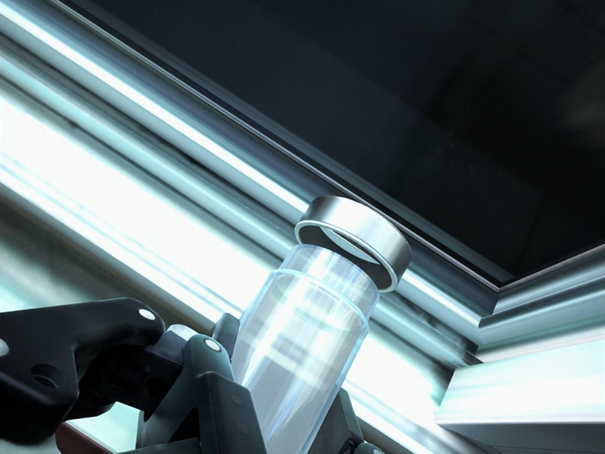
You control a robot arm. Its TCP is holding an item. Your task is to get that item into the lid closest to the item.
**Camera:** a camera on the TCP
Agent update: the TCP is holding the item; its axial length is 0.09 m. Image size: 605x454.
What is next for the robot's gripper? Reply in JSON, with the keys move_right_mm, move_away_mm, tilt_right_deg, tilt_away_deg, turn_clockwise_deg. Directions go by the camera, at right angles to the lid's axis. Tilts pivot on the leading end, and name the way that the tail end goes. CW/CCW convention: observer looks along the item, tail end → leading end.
{"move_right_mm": -0.1, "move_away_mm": -5.1, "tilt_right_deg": -1, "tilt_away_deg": 5, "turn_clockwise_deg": 0}
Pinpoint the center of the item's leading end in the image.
[333, 275]
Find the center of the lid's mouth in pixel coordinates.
[343, 258]
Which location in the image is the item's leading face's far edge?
[324, 291]
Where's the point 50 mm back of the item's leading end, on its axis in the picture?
[266, 393]
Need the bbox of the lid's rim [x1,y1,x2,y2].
[298, 225, 391, 290]
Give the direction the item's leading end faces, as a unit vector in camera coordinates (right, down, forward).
[0.48, -0.76, 0.44]
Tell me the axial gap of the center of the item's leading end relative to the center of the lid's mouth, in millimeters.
6.2 mm
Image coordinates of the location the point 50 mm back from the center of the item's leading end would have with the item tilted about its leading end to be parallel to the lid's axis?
[262, 392]
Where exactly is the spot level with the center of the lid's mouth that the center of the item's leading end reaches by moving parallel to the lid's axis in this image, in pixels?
[341, 262]
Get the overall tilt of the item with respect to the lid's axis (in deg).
5 degrees
